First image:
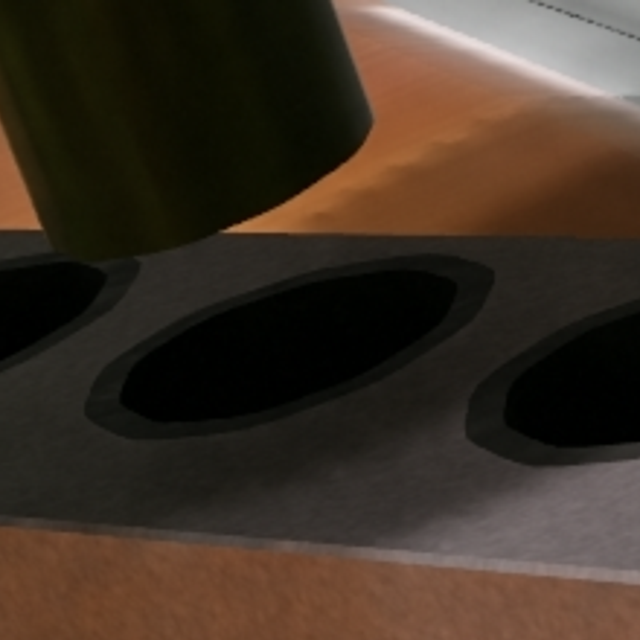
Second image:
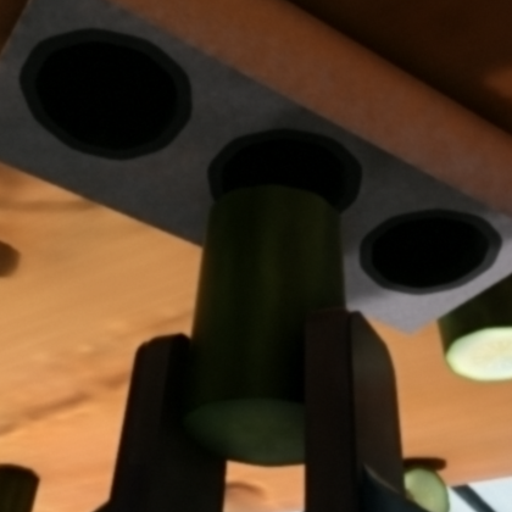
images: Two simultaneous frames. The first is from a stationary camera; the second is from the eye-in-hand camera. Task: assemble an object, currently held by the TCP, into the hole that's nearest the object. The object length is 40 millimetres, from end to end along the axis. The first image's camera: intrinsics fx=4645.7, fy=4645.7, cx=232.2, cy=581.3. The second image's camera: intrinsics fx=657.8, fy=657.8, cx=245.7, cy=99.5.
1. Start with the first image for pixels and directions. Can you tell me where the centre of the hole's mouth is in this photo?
(286, 344)
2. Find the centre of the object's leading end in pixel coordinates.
(208, 180)
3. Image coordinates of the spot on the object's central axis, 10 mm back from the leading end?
(163, 64)
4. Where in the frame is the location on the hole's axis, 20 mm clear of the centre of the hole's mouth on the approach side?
(207, 109)
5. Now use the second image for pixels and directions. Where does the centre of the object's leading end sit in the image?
(273, 228)
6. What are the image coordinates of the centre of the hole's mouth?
(284, 184)
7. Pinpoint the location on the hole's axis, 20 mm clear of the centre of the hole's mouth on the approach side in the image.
(285, 260)
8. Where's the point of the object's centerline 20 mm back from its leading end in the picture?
(270, 318)
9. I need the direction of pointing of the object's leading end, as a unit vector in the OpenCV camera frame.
[0.06, -0.67, 0.74]
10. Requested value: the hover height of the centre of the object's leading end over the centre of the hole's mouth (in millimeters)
13.8
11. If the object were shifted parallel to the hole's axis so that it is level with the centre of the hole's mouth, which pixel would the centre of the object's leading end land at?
(273, 177)
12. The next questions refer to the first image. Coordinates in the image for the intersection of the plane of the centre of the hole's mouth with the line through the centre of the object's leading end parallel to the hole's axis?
(262, 341)
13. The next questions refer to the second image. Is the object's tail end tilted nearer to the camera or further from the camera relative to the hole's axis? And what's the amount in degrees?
2° further
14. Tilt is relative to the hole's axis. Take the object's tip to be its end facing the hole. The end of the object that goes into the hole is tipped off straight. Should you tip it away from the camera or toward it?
away
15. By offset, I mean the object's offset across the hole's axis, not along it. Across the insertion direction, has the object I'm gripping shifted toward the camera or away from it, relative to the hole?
It has shifted toward the camera.
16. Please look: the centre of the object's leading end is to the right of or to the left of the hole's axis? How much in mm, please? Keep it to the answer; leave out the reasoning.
2.4 mm left
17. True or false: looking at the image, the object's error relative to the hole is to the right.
False
